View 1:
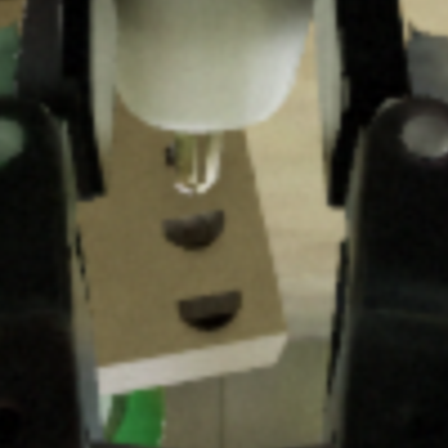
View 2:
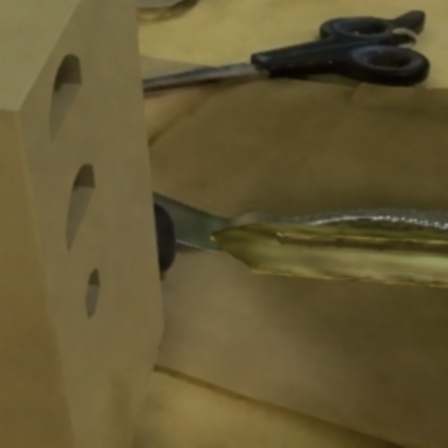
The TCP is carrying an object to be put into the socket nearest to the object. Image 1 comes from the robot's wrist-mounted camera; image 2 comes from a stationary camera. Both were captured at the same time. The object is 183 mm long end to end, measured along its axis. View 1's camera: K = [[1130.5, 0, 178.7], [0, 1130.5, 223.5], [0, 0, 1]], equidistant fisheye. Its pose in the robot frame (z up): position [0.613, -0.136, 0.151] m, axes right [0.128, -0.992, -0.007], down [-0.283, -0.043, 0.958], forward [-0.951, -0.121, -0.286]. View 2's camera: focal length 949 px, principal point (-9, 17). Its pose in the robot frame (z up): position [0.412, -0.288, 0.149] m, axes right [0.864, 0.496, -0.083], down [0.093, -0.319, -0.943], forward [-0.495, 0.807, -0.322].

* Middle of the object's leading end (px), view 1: (197, 192)
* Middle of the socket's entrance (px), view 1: (195, 232)
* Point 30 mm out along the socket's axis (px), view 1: (195, 193)
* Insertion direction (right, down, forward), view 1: [0.01, 0.29, 0.96]
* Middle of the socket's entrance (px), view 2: (79, 197)
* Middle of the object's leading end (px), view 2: (210, 236)
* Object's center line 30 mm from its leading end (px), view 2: (438, 258)
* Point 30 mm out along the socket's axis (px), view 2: (284, 223)
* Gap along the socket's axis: 19.8 mm
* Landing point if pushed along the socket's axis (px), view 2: (80, 219)
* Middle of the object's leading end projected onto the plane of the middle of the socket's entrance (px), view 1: (197, 218)
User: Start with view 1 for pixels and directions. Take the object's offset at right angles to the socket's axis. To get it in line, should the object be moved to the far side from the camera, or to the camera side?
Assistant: To the camera side, 3.5 mm.
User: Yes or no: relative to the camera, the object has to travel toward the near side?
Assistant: Yes
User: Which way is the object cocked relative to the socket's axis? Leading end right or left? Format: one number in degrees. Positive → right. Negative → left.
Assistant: -0.8
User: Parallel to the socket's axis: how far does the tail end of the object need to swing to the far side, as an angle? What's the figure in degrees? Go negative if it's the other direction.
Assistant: 2.6
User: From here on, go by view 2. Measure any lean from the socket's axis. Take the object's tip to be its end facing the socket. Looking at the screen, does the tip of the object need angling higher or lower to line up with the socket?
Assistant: Higher
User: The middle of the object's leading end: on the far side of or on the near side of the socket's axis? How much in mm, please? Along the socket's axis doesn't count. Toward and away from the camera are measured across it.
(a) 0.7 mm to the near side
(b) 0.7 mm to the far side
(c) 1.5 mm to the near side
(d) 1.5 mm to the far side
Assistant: d
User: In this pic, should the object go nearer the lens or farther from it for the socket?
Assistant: Nearer
